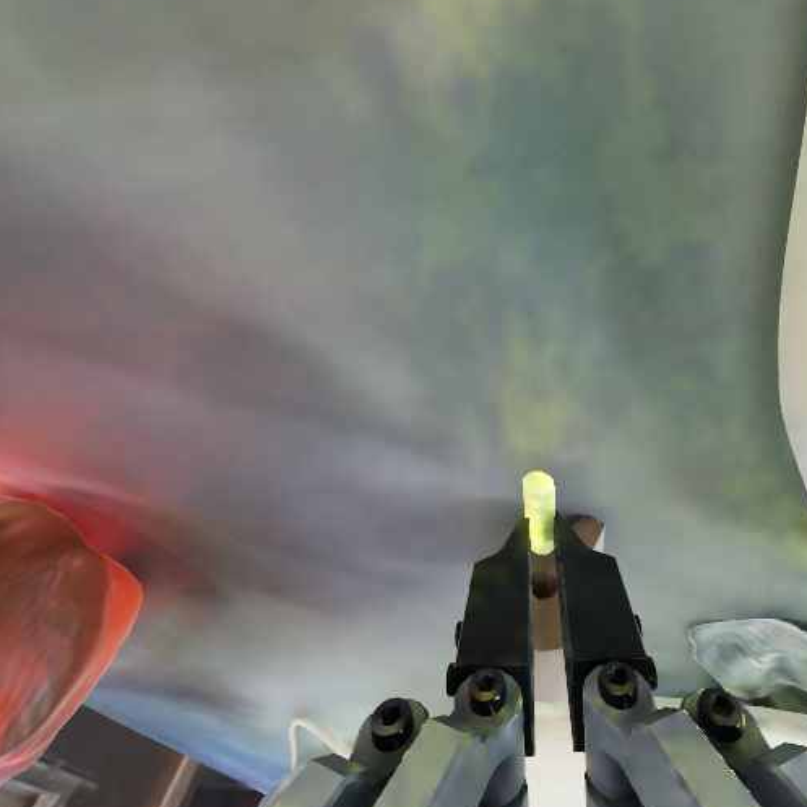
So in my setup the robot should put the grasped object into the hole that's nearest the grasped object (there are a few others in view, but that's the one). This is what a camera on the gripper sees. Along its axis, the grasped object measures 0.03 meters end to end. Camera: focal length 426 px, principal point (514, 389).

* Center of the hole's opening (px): (542, 584)
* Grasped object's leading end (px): (542, 545)
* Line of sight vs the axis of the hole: 30°
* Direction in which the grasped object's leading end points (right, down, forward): [0.07, 0.82, 0.57]
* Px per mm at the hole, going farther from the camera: 2.9
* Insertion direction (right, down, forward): [0.06, 0.82, 0.57]
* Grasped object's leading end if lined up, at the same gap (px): (541, 550)
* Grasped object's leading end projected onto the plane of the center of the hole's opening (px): (543, 580)
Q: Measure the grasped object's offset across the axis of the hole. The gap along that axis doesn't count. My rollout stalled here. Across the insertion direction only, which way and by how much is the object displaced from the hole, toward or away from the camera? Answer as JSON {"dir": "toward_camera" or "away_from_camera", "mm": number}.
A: {"dir": "away_from_camera", "mm": 1.6}
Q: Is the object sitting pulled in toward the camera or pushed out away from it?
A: Pushed out away from the camera, 1.6 mm.
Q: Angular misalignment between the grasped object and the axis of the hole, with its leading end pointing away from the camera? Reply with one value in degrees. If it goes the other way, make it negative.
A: -1
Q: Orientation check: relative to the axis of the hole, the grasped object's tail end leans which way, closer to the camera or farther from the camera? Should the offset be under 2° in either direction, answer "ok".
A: ok
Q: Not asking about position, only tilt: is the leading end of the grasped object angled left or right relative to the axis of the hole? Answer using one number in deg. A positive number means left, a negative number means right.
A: 0
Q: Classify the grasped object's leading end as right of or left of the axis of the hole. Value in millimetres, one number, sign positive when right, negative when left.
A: 0.3
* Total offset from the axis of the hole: 1.6 mm
